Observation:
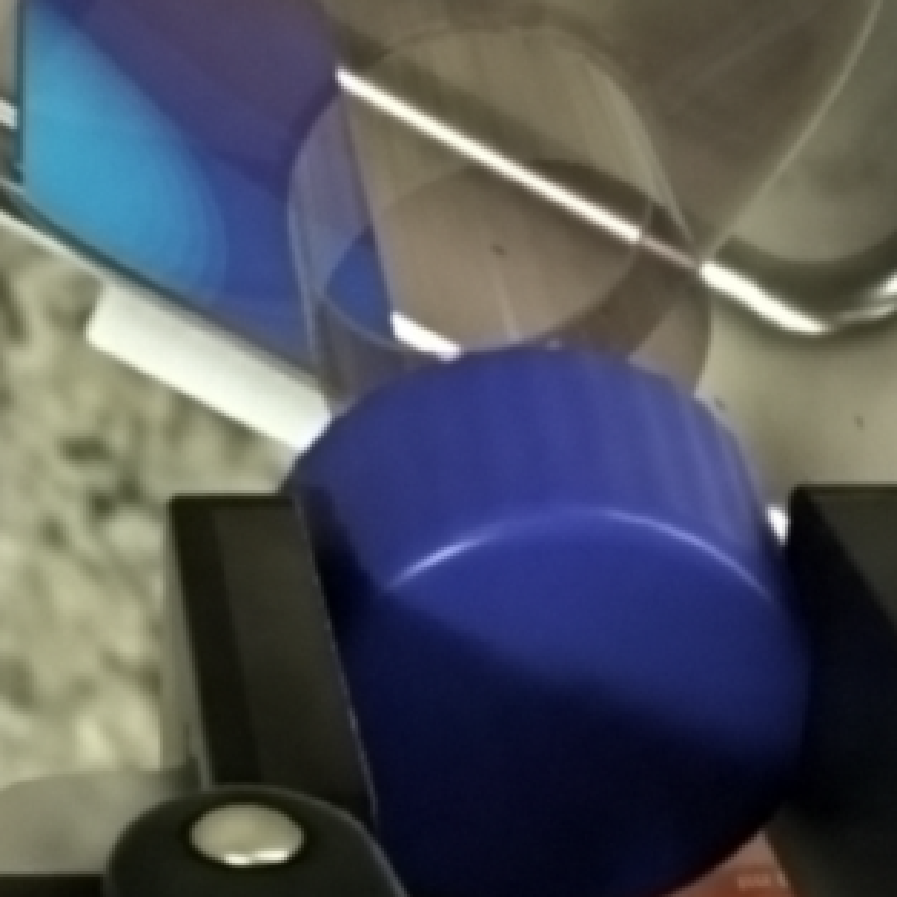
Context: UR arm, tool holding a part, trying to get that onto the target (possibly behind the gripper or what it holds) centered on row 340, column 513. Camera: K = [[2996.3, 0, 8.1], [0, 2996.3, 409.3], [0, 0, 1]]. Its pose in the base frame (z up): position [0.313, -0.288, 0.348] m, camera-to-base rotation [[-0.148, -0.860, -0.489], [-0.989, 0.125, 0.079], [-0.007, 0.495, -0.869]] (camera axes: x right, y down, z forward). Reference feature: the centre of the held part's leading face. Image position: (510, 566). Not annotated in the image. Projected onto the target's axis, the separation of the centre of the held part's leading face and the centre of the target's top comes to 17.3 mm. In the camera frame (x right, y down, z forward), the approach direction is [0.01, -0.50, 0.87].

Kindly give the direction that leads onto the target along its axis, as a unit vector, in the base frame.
[0.00, 0.00, -1.00]
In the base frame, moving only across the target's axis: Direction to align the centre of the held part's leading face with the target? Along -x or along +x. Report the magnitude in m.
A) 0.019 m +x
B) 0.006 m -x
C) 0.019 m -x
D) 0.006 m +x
D
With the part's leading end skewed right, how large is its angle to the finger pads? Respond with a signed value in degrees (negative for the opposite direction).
1
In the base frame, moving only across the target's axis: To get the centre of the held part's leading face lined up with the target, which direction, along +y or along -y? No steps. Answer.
-y
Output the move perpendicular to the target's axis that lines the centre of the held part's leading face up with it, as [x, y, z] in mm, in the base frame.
[5.8, -2.9, 0.0]
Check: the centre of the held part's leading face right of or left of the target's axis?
left
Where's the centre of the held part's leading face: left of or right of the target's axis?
left
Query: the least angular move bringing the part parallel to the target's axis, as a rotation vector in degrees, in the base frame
[0, 2, 0]
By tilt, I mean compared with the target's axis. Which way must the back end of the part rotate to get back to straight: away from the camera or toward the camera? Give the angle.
Toward the camera, 2°
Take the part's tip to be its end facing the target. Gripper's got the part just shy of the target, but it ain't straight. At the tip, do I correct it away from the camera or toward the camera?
Away
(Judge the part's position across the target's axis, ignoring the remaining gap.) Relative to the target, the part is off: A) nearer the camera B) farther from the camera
B
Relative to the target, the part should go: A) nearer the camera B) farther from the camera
A
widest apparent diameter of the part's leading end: 517 px
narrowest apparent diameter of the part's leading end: 415 px
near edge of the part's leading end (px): (451, 355)
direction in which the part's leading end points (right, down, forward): [-0.01, -0.52, 0.85]
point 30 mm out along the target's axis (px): (588, 596)
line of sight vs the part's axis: 36 degrees
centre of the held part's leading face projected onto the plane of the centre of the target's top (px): (474, 423)
